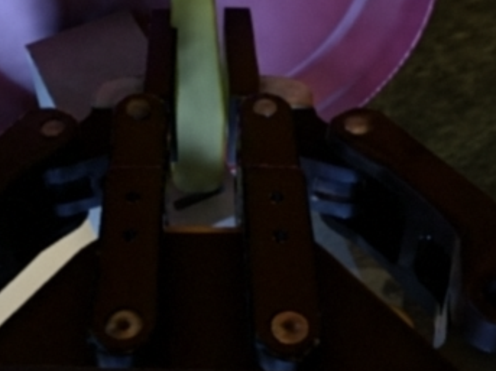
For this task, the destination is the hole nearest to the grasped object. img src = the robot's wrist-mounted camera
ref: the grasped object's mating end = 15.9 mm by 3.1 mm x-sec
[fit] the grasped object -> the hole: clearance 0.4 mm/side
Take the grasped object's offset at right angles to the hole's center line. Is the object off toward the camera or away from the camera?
away from the camera

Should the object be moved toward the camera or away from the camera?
toward the camera

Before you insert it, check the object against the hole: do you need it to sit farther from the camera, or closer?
Closer

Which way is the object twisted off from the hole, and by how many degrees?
Clockwise, 24.5°

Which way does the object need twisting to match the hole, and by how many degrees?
Counterclockwise, 24.5°

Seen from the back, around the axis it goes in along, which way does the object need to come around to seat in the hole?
Counterclockwise

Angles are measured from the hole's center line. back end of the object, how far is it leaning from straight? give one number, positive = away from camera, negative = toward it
+6.7°
